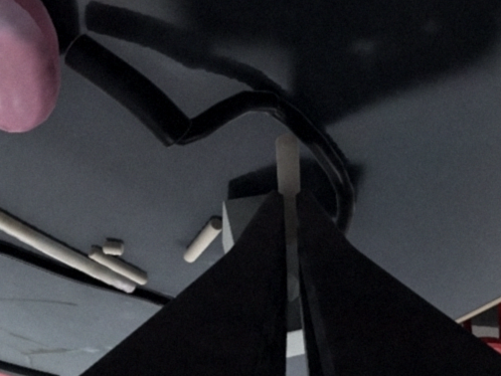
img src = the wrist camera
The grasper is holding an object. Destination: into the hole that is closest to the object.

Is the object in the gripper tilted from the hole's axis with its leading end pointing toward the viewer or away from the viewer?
toward
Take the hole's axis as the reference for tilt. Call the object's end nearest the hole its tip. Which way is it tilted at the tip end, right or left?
right
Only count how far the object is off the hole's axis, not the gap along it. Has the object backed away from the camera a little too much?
Yes
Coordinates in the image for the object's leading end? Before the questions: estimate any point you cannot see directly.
(291, 240)
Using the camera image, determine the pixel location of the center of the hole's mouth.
(282, 287)
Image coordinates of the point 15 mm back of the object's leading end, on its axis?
(289, 189)
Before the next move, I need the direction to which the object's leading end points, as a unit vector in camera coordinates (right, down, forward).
[0.04, 0.88, 0.47]
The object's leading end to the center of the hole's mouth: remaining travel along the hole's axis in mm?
19.5 mm
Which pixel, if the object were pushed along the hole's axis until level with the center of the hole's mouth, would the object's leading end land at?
(282, 274)
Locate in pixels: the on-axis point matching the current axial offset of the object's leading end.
(291, 253)
